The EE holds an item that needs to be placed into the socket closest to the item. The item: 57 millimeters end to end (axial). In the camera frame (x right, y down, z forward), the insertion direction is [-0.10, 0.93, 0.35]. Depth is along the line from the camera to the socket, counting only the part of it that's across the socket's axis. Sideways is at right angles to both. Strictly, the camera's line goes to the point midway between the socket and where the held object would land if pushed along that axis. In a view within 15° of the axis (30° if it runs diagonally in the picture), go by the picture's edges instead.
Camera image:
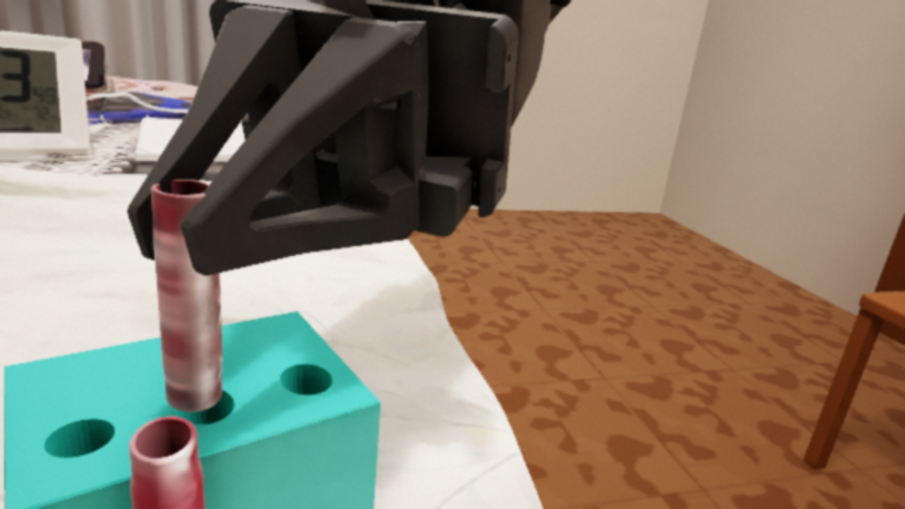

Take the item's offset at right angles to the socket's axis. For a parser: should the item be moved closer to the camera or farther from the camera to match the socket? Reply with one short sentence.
It should be moved farther from the camera.
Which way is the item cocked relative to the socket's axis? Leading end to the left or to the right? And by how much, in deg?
Left, 1°
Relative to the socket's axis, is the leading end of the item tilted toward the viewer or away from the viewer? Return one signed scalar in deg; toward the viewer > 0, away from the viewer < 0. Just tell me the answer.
-1
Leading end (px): [194, 396]
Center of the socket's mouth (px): [204, 405]
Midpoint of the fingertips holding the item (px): [165, 243]
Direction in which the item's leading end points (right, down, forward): [-0.12, 0.92, 0.36]
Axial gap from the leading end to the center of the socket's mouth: 4 mm
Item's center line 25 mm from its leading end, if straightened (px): [188, 310]
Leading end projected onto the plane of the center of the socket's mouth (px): [195, 408]
